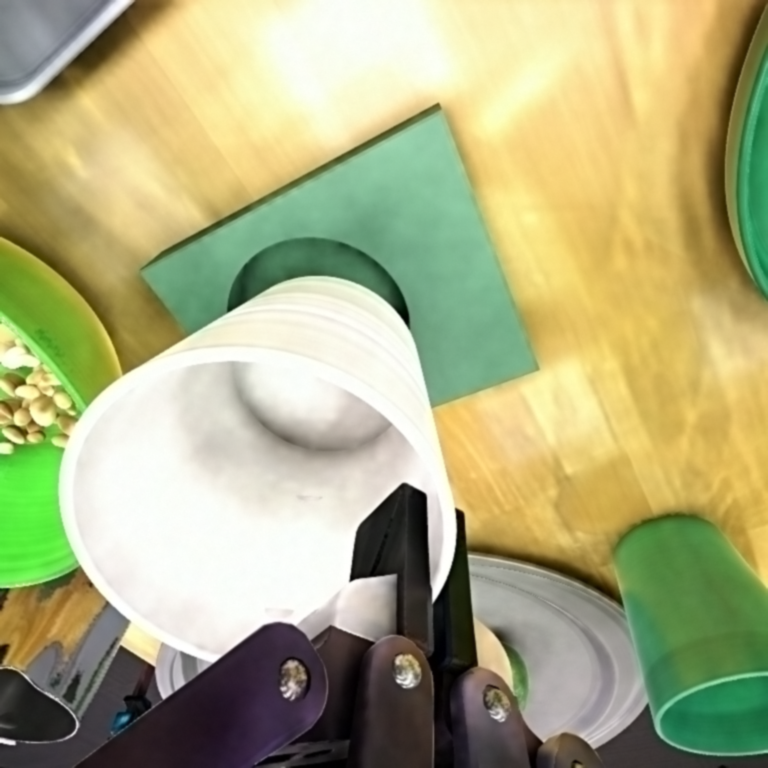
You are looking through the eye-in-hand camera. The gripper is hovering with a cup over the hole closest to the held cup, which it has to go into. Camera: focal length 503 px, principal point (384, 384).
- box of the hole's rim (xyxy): [227, 237, 409, 401]
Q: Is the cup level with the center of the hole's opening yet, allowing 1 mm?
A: no
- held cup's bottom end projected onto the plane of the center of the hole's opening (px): (333, 337)
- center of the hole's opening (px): (318, 328)
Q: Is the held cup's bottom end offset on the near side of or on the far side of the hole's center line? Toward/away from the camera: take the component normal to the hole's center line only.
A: far side
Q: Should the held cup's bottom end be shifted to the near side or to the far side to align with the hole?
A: near side
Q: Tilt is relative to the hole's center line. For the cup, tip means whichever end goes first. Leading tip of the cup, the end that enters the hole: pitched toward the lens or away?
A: Away
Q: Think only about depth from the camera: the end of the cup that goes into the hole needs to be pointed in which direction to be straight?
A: Toward the camera
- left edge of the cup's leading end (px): (230, 341)
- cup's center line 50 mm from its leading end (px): (294, 446)
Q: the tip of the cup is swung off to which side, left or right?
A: right
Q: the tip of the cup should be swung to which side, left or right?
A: left
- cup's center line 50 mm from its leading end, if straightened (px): (295, 477)
